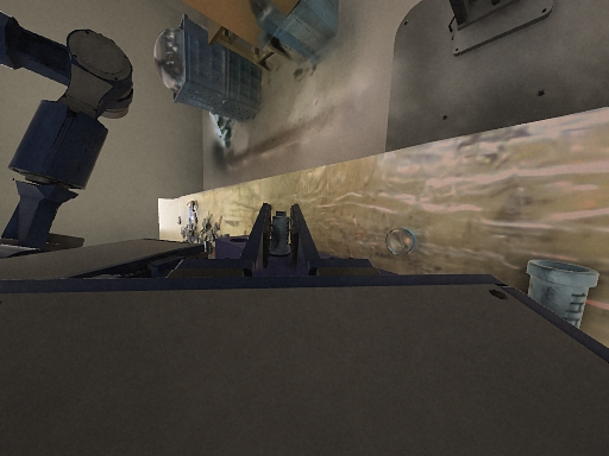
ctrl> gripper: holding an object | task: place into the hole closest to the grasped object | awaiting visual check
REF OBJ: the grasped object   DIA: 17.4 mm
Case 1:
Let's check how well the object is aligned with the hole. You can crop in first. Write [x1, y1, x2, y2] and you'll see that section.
[210, 160, 330, 280]
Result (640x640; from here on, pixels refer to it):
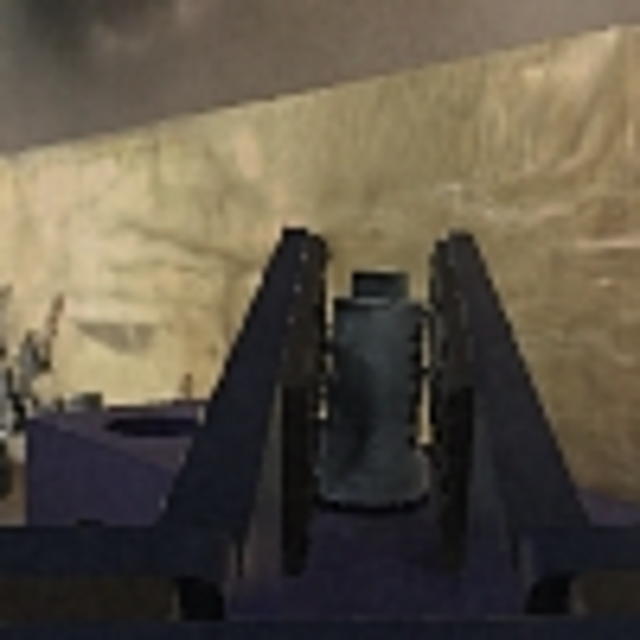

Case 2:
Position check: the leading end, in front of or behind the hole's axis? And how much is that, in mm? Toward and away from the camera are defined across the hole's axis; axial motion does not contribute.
Can't tell exactly from this view: somewhere between 3.0 mm in front and 12.0 mm behind. I'd look again from closer, or from another side.

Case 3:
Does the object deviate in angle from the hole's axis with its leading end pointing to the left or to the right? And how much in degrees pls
0°

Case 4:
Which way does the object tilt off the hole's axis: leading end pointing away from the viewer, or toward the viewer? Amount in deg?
2° away
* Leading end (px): (368, 487)
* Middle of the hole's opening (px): (367, 498)
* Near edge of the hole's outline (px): (366, 516)
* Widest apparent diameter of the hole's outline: 127 px
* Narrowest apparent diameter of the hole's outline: 35 px
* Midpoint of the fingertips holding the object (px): (378, 313)
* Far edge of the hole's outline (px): (368, 481)
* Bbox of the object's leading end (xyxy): [310, 471, 425, 505]
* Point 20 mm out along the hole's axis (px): (375, 368)
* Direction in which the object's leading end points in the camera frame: [-0.08, 0.98, 0.18]

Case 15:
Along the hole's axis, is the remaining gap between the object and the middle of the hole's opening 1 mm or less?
Yes
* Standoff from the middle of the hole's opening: 0.7 mm
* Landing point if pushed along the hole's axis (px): (368, 492)
